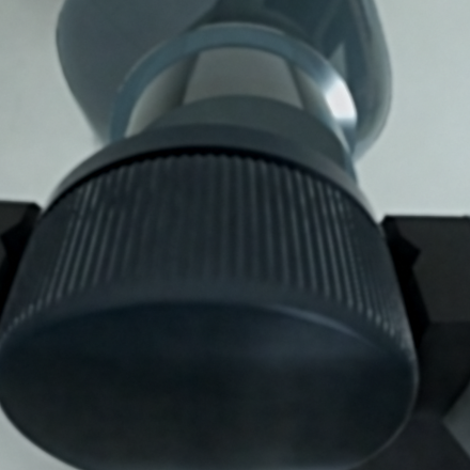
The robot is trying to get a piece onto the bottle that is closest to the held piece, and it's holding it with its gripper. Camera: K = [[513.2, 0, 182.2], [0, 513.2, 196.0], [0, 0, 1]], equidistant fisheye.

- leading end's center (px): (208, 277)
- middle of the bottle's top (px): (236, 210)
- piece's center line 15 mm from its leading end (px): (202, 396)
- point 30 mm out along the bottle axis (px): (240, 418)
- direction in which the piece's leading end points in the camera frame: [0.06, -0.62, 0.78]
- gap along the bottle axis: 12.4 mm
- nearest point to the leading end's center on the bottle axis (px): (238, 278)
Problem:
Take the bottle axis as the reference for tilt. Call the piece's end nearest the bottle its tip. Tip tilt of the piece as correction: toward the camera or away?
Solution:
As correction, the tip should be tilted 2.2° away from the camera.
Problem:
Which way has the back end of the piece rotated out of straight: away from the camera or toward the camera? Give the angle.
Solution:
Away from the camera, 2.2°
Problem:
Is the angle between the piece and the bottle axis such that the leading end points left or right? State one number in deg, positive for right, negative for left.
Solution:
0.3
